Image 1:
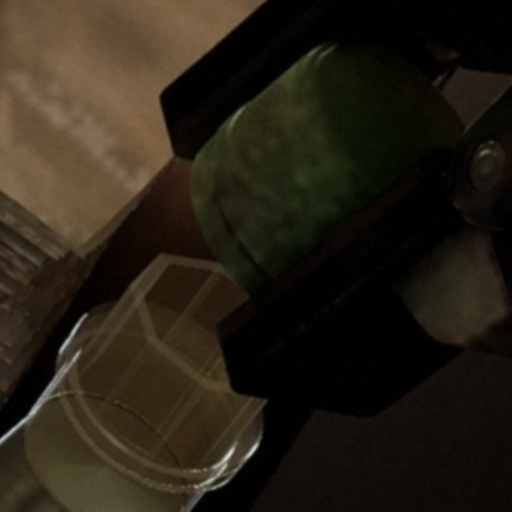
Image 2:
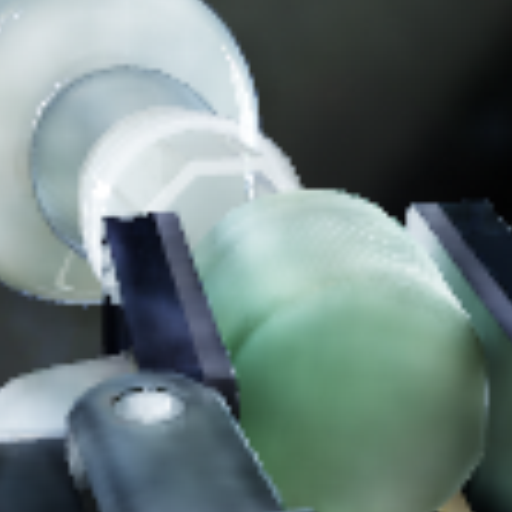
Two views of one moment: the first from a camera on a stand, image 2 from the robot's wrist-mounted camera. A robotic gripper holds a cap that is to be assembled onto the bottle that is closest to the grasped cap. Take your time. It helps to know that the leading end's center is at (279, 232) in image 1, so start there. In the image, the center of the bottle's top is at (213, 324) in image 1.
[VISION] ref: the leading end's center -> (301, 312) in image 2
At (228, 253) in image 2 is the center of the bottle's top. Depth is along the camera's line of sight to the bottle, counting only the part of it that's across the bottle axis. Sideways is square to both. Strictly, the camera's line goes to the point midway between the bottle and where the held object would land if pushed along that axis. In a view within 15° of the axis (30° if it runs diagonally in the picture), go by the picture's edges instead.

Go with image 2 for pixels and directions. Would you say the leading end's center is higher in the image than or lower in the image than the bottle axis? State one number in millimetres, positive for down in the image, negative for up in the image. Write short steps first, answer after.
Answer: Leading end at (301, 312), bottle at (228, 253)
Gap along the axis ≈ 12.2 mm
Pushed straight on, it lands at (261, 277)
Its miss has a component of 25.5 px down in the image
Scale that way ≈ 9.74 px/mm
Offset = 25.5 / 9.74 = 2.6 mm
=> 2.6
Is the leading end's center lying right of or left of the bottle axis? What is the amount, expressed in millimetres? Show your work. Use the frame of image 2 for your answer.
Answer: Leading end at (301, 312), bottle at (228, 253)
Gap along the axis ≈ 12.2 mm
Pushed straight on, it lands at (261, 277)
Its miss has a component of 33.3 px right
Scale that way ≈ 9.46 px/mm
Offset = 33.3 / 9.46 = 3.5 mm
=> right, 3.5 mm
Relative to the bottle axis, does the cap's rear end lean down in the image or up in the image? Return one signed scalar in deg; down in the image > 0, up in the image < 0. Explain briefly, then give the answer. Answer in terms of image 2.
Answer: Leading end at (301, 312)
20 mm back along its center line: (352, 415)
If it were straight, that would be at (380, 381)
The difference has a component of 33.1 px down in the image
At about 11.8 px/mm, that's 33.1 / 11.8 = 2.8 mm
Its rear end leans asin(2.8 / 20) = 8° that way, so its leading end points up in the image
=> 8
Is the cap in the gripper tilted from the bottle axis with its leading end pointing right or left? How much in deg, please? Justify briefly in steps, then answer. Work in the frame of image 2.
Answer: Leading end at (301, 312)
20 mm back along its center line: (352, 415)
If it were straight, that would be at (380, 381)
The difference has a component of 26.3 px left
At about 11.35 px/mm, that's 26.3 / 11.35 = 2.3 mm
Its rear end leans asin(2.3 / 20) = 7° that way, so its leading end points right
=> right, 7°
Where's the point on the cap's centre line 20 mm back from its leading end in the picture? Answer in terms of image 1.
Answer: (399, 132)
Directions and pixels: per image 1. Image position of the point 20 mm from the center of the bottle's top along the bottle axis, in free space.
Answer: (304, 206)
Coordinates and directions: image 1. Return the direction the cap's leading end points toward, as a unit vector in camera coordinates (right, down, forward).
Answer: [-0.61, 0.53, 0.59]
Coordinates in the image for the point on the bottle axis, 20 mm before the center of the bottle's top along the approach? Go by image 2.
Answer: (293, 310)
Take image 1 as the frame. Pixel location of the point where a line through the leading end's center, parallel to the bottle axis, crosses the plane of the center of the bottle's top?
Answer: (225, 303)
